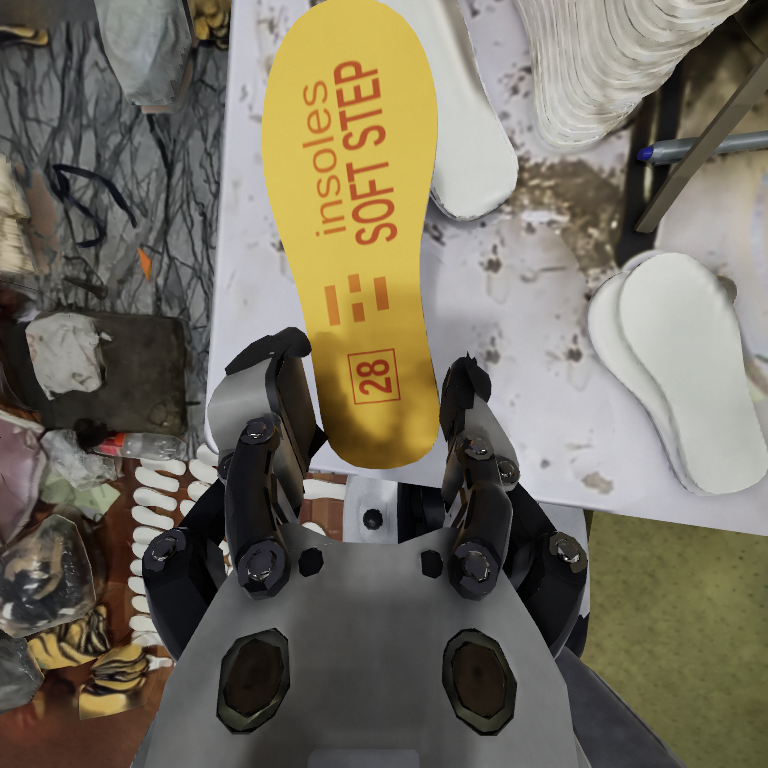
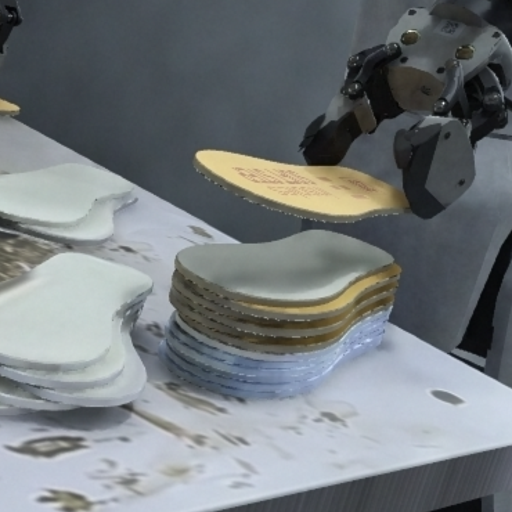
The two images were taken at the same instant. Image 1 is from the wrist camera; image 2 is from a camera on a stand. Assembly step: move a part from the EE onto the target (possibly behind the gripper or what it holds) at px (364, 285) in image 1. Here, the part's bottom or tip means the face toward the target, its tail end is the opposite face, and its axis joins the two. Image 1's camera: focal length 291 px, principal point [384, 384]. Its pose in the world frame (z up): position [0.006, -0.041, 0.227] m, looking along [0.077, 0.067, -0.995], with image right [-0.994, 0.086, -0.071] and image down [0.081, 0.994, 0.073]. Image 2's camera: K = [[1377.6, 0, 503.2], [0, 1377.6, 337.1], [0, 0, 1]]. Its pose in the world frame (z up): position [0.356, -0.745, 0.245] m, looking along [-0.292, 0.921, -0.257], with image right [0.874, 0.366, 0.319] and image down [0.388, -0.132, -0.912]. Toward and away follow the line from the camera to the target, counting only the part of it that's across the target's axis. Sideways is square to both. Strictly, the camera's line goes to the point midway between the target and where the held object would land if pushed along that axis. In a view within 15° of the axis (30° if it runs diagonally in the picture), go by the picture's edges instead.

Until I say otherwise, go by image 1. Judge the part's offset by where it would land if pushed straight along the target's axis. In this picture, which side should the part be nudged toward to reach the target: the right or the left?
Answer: It should be nudged toward the left.

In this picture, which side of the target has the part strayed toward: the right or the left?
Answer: It has strayed toward the right.

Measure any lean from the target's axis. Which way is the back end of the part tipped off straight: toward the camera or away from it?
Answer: The back end is tipped toward the camera.

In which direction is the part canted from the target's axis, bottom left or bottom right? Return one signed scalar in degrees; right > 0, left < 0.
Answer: 6

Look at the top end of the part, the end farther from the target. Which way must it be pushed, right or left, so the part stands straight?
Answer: Right
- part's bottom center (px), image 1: [353, 260]
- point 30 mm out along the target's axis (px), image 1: [355, 268]
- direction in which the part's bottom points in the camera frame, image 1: [0.14, -0.14, 0.98]
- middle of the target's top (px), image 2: [304, 262]
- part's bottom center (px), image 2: [323, 195]
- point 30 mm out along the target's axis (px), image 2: [320, 211]
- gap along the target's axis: 39 mm
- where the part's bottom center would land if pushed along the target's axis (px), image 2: [302, 262]
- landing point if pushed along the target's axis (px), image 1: [365, 283]
